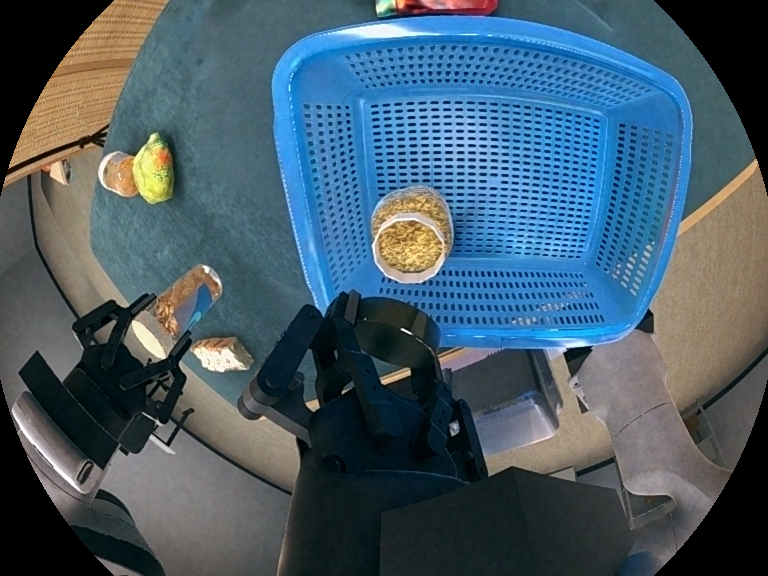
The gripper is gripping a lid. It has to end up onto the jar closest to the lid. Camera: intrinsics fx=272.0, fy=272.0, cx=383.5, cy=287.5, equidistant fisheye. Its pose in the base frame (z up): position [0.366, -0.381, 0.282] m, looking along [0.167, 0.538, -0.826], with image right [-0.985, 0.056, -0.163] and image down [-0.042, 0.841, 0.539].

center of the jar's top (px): (408, 252)
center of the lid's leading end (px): (396, 324)
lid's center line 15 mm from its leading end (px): (389, 343)
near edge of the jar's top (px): (414, 218)
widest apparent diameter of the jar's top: 72 px
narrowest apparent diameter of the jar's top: 65 px
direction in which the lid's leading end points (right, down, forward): [0.35, -0.76, 0.54]
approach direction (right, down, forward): [0.16, -0.54, 0.83]
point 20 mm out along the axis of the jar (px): (406, 264)
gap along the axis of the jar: 50.9 mm
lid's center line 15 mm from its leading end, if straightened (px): (393, 339)
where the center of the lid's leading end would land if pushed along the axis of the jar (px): (404, 285)
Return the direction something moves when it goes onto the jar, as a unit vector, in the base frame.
[0.00, 0.00, -1.00]
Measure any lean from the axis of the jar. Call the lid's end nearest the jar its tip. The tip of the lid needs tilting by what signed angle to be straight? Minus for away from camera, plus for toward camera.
-22°
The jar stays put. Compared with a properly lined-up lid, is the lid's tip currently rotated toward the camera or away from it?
The tip is rotated 22° toward the camera.
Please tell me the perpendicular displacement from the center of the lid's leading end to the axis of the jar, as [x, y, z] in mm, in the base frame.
[-3.8, -30.2, 0.0]
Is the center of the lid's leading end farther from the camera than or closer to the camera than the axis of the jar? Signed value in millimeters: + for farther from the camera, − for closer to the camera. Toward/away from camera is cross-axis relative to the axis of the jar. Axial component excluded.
30.4
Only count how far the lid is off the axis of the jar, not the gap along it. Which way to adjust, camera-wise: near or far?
Near.
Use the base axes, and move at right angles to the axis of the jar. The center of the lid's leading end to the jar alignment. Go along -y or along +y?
-y
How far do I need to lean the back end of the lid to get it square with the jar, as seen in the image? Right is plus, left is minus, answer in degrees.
9°
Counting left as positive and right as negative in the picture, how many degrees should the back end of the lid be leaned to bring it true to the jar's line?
-9°
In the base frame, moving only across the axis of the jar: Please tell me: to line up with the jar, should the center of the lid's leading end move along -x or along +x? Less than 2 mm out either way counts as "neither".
-x
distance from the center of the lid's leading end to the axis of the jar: 30.5 mm
